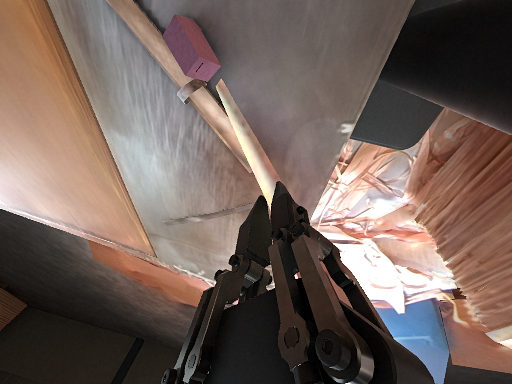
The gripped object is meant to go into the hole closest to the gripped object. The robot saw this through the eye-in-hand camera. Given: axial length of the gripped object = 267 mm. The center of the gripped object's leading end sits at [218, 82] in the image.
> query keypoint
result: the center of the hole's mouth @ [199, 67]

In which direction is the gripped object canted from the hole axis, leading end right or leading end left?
right

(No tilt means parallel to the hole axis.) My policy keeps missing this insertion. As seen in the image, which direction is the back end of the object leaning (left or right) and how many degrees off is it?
Left, 3 degrees

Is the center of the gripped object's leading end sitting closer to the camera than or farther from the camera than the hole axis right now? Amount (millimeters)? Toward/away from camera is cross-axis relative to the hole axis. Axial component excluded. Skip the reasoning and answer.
5 mm farther

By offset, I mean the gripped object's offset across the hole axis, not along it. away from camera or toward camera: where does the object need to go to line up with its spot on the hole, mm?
toward camera, 5 mm

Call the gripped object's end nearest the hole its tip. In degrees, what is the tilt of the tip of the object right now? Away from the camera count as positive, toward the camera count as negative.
+30°

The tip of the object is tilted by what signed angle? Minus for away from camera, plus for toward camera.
-30°

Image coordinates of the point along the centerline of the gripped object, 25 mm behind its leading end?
[224, 95]

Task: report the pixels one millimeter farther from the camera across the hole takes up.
0.6

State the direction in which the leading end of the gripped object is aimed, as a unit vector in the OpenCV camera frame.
[-0.37, -0.82, 0.44]

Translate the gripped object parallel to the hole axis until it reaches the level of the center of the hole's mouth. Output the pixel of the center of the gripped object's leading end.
[208, 65]
